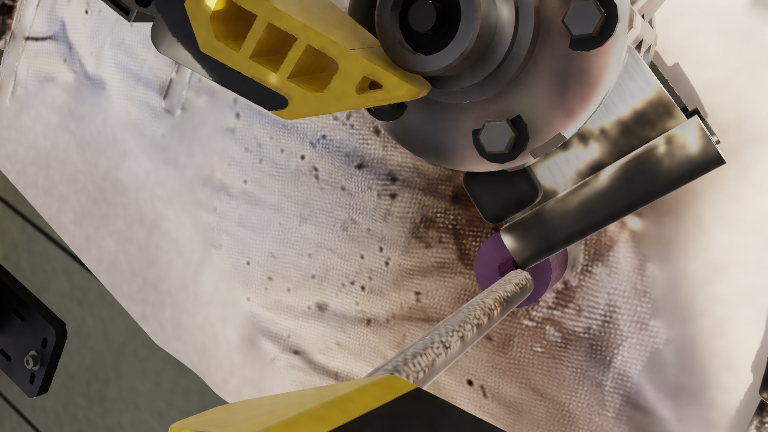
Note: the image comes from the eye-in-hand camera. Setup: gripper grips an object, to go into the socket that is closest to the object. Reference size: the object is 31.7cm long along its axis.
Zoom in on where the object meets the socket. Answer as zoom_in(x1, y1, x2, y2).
zoom_in(480, 210, 600, 330)
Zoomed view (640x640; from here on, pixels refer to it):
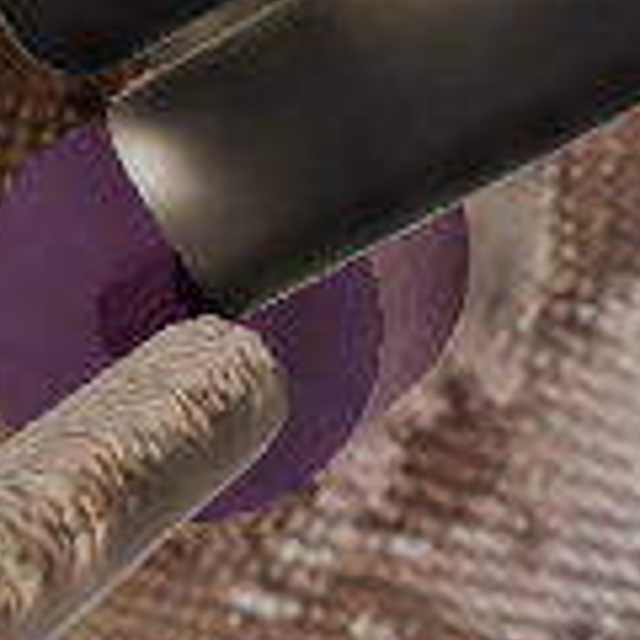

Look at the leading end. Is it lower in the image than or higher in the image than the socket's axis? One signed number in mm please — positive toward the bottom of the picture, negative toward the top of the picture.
0.5

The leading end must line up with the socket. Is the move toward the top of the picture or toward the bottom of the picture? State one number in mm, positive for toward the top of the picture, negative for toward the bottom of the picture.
0.5

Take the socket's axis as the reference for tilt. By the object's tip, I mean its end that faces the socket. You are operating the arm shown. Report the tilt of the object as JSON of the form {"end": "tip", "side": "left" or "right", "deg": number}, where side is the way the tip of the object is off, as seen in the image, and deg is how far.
{"end": "tip", "side": "right", "deg": 1.9}

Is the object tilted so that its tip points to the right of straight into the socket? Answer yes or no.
yes

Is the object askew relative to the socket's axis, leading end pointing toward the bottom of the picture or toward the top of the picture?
Up

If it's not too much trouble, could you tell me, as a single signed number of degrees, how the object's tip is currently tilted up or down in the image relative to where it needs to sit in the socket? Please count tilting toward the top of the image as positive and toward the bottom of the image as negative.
+2.9°

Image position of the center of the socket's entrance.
(168, 317)

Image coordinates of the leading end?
(218, 387)

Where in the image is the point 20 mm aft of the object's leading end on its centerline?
(141, 448)

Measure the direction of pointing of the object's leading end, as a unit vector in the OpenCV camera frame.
[0.47, -0.13, 0.87]

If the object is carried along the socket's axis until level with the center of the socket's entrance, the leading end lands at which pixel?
(292, 333)

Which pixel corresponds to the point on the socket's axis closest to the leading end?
(84, 368)

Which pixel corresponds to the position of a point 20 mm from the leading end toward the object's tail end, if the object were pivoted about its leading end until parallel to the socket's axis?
(150, 436)
